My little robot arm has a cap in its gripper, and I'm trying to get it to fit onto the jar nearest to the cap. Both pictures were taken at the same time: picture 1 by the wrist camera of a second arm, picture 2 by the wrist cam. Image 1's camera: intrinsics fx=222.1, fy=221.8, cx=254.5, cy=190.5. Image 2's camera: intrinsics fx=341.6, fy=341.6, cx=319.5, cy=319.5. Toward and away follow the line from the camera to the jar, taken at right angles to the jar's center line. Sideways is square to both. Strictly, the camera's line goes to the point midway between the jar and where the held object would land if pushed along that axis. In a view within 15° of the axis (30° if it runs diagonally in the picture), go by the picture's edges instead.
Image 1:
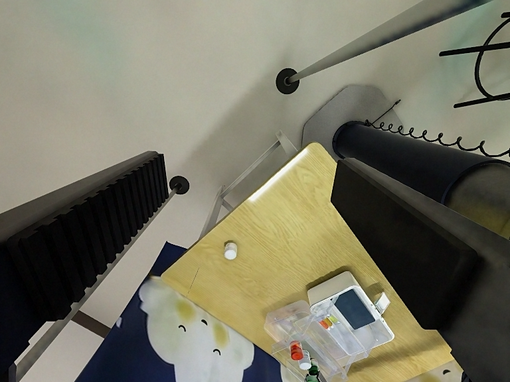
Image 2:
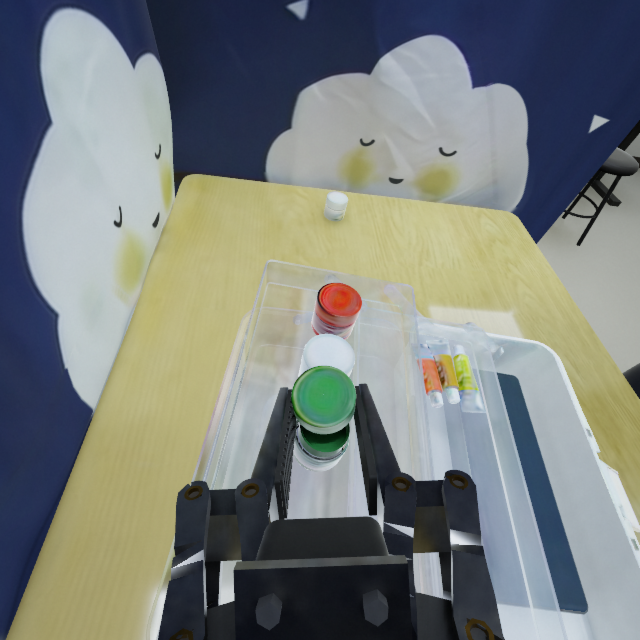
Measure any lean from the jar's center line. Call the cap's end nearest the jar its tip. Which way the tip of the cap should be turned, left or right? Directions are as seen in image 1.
It should be turned to the left.
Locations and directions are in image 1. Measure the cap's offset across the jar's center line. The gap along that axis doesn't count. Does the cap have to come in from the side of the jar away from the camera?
No
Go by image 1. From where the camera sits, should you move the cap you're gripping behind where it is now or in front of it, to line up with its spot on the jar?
Behind
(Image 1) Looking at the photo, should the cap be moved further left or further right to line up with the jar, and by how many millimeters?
Further right, 6 mm
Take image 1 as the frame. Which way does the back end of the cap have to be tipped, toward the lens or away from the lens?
Toward the lens
